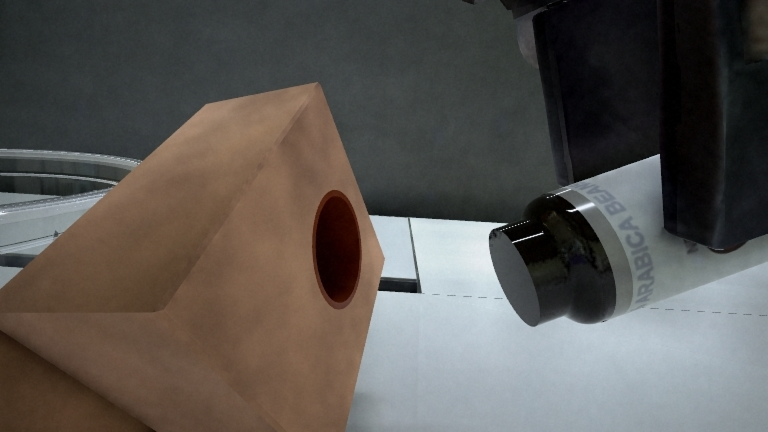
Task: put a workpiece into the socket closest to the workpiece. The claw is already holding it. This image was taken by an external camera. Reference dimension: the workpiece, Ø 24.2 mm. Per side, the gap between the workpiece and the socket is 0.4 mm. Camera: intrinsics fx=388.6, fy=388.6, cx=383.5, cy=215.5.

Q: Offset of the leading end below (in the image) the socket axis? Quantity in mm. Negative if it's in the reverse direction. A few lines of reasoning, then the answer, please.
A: Leading end at [511, 276], socket at [340, 248]
Gap along the axis ≈ 38.1 mm
Pushed straight in, it lands at [319, 282]
Its miss has a component of 32.2 px toward the bottom of the picture
Scale that way ≈ 4.53 px/mm
Offset = 32.2 / 4.53 = 7.1 mm
So: 7.1
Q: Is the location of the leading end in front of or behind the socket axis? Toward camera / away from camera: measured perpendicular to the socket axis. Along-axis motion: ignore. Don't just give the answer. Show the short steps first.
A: Leading end at [511, 276], socket at [340, 248]
Gap along the axis ≈ 38.1 mm
Pushed straight in, it lands at [319, 282]
Its miss has a component of 21.3 px toward the viewer
Scale that way ≈ 1.95 px/mm
Offset = 21.3 / 1.95 = 10.9 mm
So: in front
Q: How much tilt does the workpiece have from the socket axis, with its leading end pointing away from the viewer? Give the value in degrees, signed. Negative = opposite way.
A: -19
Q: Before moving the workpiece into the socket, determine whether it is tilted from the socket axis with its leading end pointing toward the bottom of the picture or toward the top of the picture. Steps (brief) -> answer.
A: Leading end at [511, 276]
20 mm back along its center line: [613, 240]
If it were straight, that would be at [639, 273]
The difference has a component of 33.6 px toward the top of the picture
At about 5.85 px/mm, that's 33.6 / 5.85 = 5.7 mm
Its tail end leans asin(5.7 / 20) = 17° that way, so its leading end points toward the bottom of the picture
So: down
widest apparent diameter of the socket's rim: 107 px
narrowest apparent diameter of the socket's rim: 44 px
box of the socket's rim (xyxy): [315, 196, 359, 302]
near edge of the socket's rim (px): [315, 247]
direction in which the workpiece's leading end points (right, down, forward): [-0.95, 0.32, -0.05]
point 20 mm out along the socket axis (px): [423, 244]
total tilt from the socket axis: 25°
